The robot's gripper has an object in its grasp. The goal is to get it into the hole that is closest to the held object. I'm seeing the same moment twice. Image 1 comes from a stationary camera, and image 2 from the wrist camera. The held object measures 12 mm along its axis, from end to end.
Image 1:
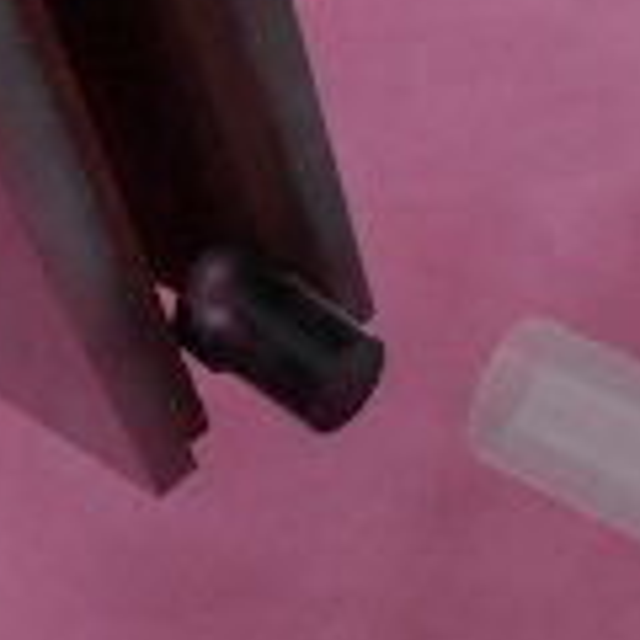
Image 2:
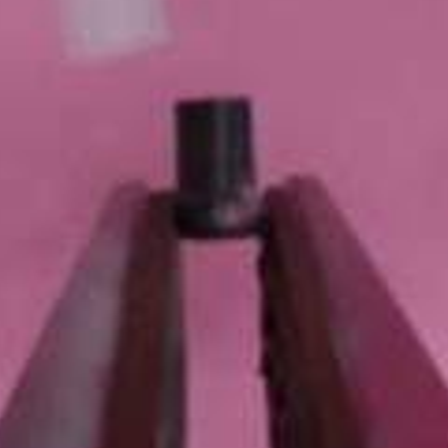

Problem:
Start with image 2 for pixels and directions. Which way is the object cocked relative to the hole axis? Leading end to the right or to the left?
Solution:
right
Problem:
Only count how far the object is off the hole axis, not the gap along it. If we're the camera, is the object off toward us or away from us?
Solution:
toward us
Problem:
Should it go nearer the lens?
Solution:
No
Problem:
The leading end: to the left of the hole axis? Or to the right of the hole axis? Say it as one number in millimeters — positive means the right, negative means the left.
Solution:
7
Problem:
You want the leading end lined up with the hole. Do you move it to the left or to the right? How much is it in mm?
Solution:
left, 7 mm
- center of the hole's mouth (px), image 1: (506, 385)
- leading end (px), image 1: (347, 386)
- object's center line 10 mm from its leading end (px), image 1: (232, 304)
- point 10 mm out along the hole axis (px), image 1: (371, 320)
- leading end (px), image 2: (212, 101)
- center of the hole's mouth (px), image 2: (119, 48)
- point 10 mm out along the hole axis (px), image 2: (141, 153)
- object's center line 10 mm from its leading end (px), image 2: (217, 213)
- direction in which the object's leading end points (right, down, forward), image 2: [-0.05, -0.99, -0.15]
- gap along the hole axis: 7 mm
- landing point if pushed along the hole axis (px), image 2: (197, 26)
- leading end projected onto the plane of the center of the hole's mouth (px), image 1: (443, 434)
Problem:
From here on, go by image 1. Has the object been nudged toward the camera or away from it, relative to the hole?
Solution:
Toward it
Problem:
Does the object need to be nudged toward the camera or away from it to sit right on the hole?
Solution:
Away from it
